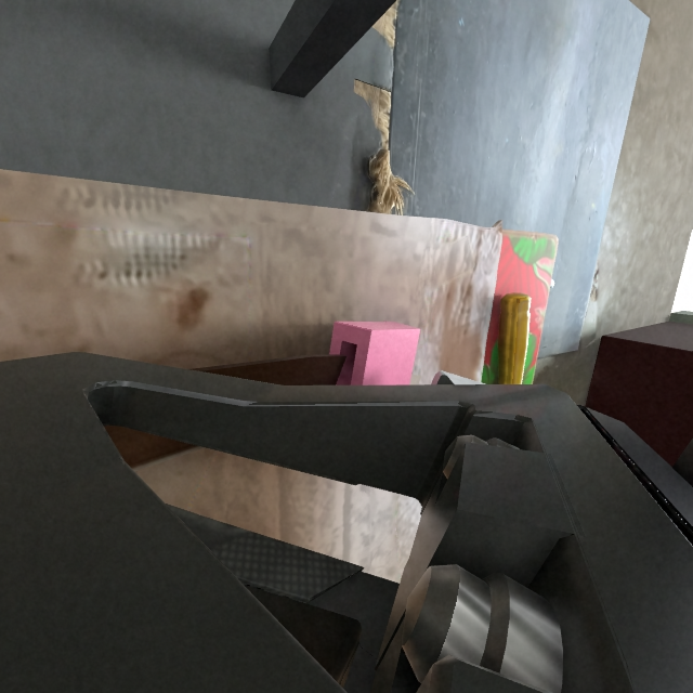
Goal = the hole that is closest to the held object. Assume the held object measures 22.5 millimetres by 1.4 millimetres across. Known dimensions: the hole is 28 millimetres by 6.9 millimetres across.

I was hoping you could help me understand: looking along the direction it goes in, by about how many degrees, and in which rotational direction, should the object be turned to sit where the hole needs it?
13.1° counterclockwise

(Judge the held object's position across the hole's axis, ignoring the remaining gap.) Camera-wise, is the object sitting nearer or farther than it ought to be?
farther

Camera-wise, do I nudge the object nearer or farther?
nearer

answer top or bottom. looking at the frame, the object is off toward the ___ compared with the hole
top

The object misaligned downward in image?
No
